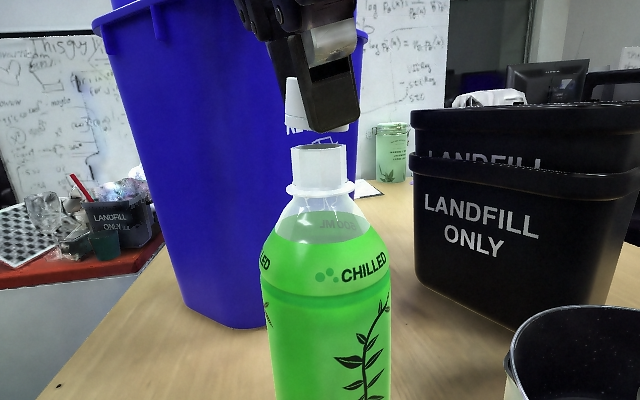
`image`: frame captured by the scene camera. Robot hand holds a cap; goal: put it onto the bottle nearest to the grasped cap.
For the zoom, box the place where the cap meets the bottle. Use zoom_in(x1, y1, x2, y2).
zoom_in(260, 80, 360, 180)
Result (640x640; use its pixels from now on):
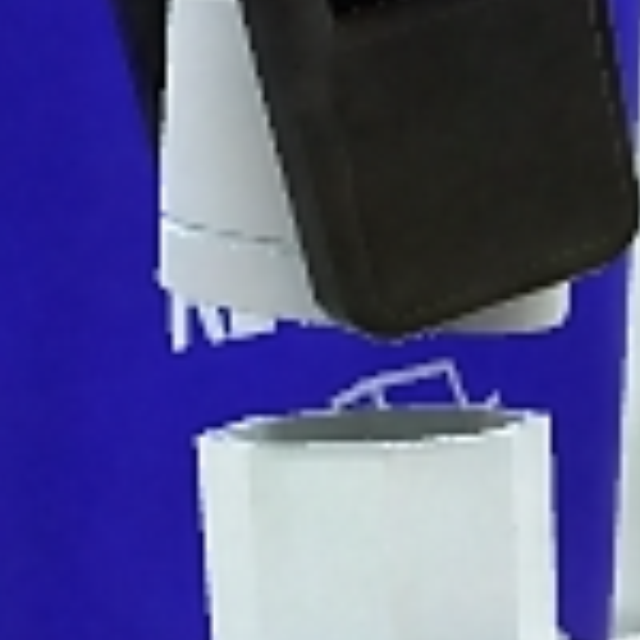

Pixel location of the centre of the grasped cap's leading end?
(362, 300)

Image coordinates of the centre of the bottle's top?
(374, 425)

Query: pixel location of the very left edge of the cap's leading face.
(158, 283)

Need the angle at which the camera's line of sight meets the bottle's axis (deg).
83 degrees

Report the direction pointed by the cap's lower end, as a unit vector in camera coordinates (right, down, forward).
[-0.08, 0.93, 0.36]

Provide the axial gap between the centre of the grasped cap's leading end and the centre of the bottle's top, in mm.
8.2 mm

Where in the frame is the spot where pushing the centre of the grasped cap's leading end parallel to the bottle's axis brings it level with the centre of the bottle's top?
(368, 413)

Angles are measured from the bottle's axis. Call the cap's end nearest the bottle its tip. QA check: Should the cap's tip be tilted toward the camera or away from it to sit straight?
The tip should be tilted 5° toward the camera.

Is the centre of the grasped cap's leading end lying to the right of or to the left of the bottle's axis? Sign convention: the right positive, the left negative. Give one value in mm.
-0.4

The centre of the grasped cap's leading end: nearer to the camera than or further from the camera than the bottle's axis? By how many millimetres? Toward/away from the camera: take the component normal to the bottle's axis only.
Unclear from this view: somewhere between 3.0 mm nearer and 14.0 mm further. A closer look or another angle would help.

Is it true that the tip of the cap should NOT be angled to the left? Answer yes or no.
yes
